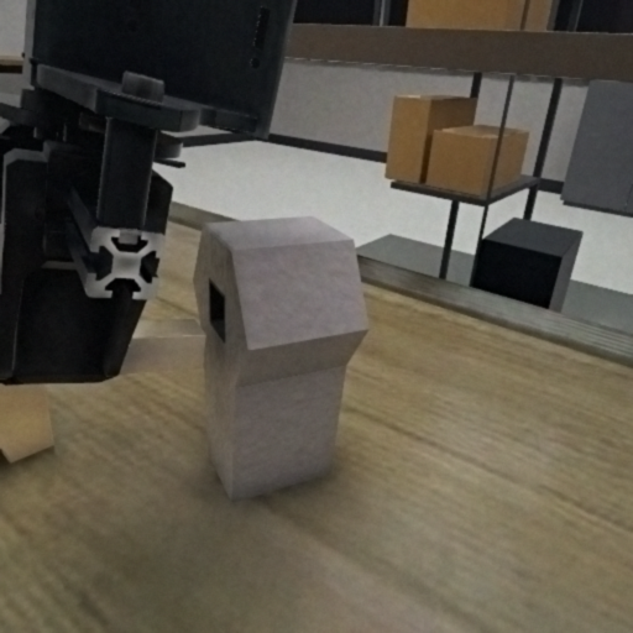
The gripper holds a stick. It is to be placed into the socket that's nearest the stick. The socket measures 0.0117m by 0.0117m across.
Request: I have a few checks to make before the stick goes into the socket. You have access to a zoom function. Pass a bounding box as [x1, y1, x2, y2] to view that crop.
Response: [80, 250, 260, 430]
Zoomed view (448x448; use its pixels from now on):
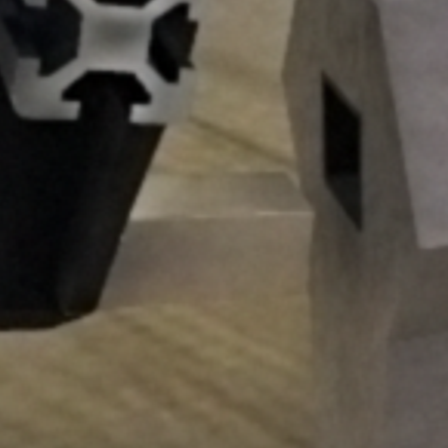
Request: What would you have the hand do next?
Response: Tilt the stick's rear end 6.4 deg down in the image and 5.0 deg away from the camera, pivoting on its leading end. Move the stick 7.8 mm up in the image and 5.6 mm towards the camera. Then guide it straight in.
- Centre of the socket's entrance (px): (341, 150)
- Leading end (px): (295, 231)
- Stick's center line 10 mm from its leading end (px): (201, 236)
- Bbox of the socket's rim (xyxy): [323, 79, 359, 223]
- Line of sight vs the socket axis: 74.1 deg
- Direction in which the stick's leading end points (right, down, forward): [0.86, -0.02, 0.51]
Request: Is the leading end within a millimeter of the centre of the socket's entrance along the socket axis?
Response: No
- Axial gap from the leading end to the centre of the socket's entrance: 4.8 mm
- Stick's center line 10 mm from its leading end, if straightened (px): (200, 247)
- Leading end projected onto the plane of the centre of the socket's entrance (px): (338, 224)
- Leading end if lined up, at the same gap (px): (296, 156)
